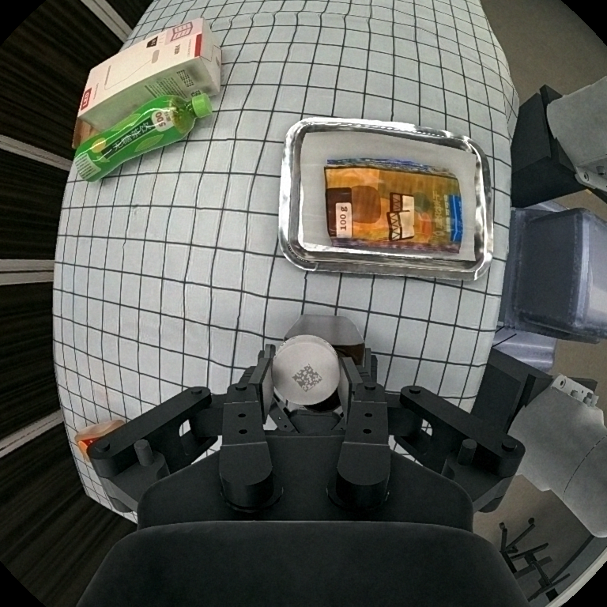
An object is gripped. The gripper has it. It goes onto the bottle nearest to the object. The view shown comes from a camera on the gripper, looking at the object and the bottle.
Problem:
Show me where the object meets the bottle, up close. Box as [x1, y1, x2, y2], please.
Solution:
[220, 270, 400, 450]
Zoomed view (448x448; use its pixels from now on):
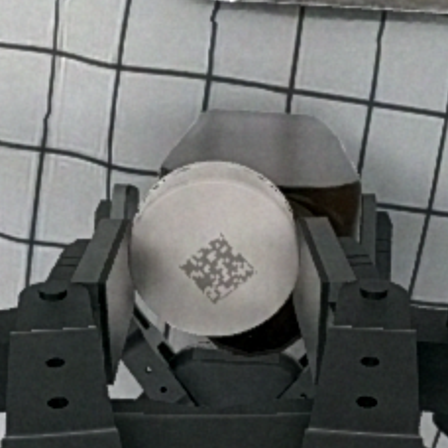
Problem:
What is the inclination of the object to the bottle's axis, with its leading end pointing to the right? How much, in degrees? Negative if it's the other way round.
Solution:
-3
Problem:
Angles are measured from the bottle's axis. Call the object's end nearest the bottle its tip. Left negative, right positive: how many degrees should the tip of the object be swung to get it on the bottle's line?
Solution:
3°
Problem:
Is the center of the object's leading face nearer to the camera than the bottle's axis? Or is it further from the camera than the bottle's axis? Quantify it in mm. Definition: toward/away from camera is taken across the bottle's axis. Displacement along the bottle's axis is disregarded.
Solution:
16.5 mm nearer
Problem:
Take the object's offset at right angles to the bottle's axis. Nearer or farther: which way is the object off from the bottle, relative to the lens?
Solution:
Nearer
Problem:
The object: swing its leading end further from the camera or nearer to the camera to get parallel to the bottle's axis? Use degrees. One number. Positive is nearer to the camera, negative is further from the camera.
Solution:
-1
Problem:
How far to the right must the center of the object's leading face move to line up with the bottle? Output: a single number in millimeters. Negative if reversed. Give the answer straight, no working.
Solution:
10.9
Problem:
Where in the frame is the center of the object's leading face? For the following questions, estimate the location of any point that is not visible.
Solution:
[214, 241]
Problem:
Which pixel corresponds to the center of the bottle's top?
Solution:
[254, 300]
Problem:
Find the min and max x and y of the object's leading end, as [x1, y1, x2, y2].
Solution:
[132, 160, 296, 315]
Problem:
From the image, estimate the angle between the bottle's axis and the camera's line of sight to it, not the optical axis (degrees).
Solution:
24
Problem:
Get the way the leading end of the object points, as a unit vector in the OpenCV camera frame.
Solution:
[0.02, -0.12, 0.99]
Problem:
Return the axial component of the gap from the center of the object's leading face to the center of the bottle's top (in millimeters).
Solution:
5.4
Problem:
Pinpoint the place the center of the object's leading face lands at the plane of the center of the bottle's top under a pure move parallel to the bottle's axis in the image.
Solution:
[215, 233]
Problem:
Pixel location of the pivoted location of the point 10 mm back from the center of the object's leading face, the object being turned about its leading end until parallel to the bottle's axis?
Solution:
[211, 255]
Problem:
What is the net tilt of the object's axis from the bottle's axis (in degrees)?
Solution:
3
